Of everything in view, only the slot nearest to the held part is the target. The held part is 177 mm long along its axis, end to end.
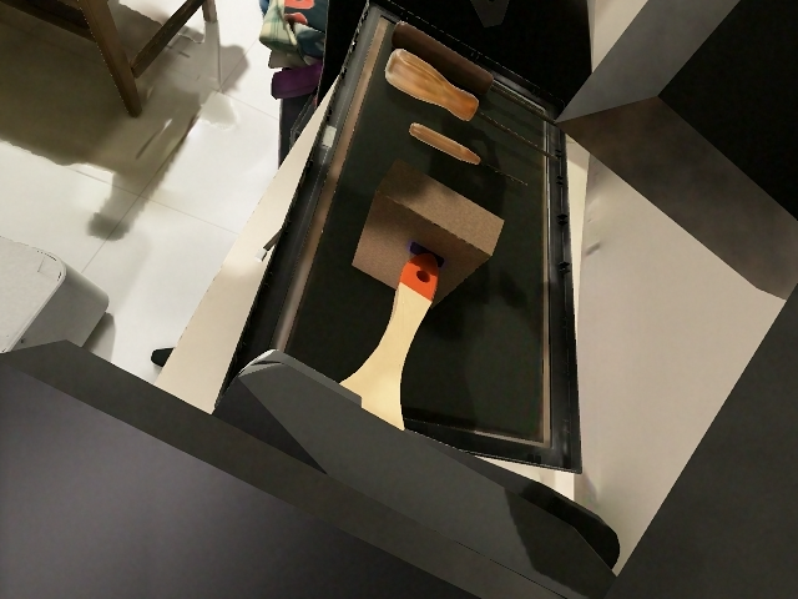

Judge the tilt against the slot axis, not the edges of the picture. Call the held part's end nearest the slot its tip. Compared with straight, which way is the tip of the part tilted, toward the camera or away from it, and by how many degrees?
Away from the camera, 13°
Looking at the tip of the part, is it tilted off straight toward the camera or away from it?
Away
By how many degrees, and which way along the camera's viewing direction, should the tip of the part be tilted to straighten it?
13° toward the camera
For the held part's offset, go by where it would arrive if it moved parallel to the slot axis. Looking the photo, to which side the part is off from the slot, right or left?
Right
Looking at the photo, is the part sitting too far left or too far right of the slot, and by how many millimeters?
Too far right, 2.6 mm
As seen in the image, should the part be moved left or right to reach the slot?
Left
